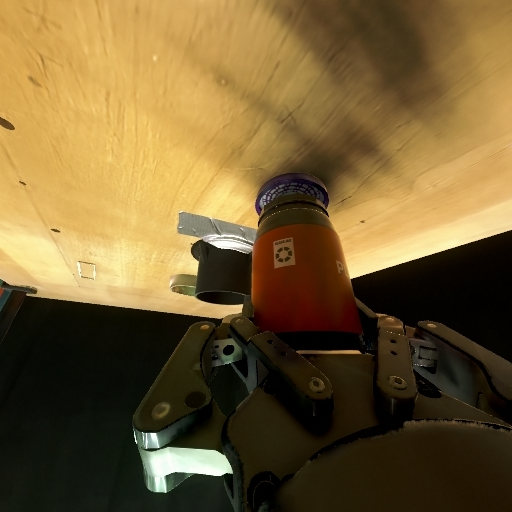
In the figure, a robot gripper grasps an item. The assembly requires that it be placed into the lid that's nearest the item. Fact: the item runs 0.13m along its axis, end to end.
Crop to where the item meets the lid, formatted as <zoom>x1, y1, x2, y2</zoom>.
<zoom>190, 120, 450, 380</zoom>
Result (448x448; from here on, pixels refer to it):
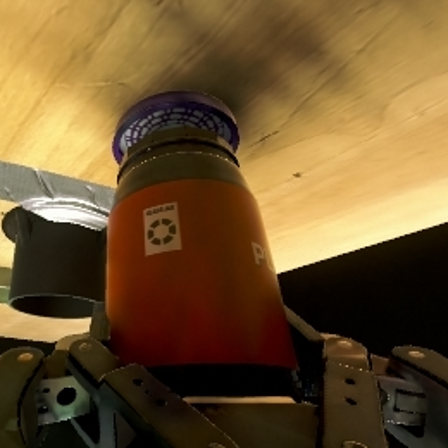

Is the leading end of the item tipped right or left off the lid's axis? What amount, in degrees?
Left, 2 degrees

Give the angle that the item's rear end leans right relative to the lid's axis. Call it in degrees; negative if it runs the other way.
+2

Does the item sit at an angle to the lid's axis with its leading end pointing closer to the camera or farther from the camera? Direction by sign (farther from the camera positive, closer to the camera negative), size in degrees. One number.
+2

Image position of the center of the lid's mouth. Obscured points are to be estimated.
(173, 149)

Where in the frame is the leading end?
(175, 166)

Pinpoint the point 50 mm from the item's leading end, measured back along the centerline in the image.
(184, 251)

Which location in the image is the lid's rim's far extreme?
(175, 181)

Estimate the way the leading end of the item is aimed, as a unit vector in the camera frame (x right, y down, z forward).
[0.00, -0.88, 0.48]

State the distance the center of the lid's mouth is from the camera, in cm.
19.8 cm

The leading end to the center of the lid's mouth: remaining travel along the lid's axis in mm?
10.0 mm

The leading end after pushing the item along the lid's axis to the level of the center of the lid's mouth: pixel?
(174, 151)
